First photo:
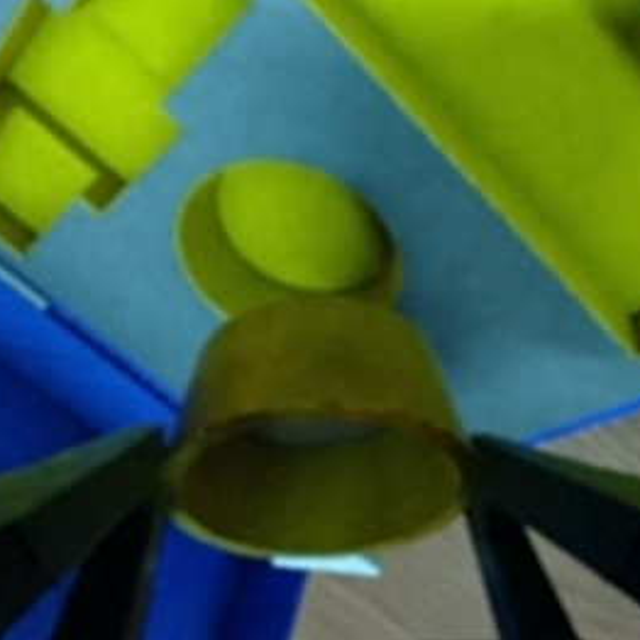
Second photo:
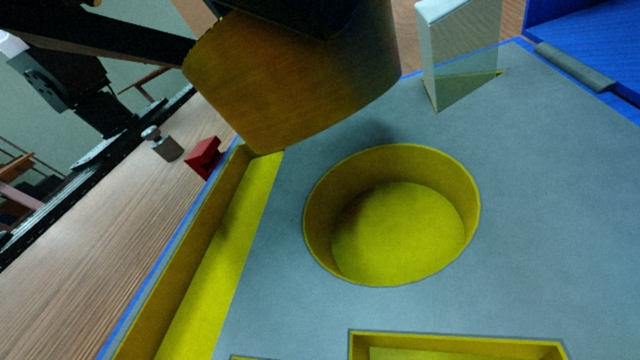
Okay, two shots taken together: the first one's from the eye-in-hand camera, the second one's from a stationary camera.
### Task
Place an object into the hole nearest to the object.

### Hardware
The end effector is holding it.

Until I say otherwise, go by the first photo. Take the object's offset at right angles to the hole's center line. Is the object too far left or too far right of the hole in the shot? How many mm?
Right, 15.8 mm

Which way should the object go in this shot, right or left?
It should go left.

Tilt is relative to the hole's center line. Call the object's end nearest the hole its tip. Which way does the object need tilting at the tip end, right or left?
Right

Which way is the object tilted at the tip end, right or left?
Left

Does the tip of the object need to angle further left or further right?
Further right
